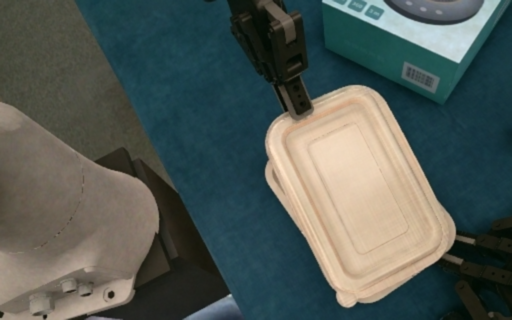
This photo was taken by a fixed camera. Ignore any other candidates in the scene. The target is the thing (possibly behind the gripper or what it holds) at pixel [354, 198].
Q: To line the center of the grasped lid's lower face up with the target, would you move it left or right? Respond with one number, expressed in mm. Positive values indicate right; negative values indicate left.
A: -1.3

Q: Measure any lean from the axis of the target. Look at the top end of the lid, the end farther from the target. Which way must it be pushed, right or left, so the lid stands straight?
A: Left

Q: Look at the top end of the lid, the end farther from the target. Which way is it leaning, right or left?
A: Right

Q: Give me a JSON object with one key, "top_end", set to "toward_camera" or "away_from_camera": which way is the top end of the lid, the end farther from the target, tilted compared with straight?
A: {"top_end": "toward_camera"}

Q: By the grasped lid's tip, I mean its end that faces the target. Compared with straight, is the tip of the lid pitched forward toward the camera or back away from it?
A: The tip is pitched back away from the camera.

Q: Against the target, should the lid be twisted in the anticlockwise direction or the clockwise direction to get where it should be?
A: anticlockwise

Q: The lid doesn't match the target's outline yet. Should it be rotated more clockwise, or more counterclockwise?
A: It should be rotated more counterclockwise.
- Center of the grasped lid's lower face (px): (356, 187)
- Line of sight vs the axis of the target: 17°
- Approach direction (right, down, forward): [0.18, 0.37, 0.91]
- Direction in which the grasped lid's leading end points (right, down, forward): [-0.10, 0.19, 0.98]

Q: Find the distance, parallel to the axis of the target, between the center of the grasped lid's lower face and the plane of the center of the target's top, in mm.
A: Hard to tell from this far: about 20 to 69 mm. A closer look would help.
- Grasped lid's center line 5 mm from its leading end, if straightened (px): (356, 185)
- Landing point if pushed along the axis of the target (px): (356, 198)
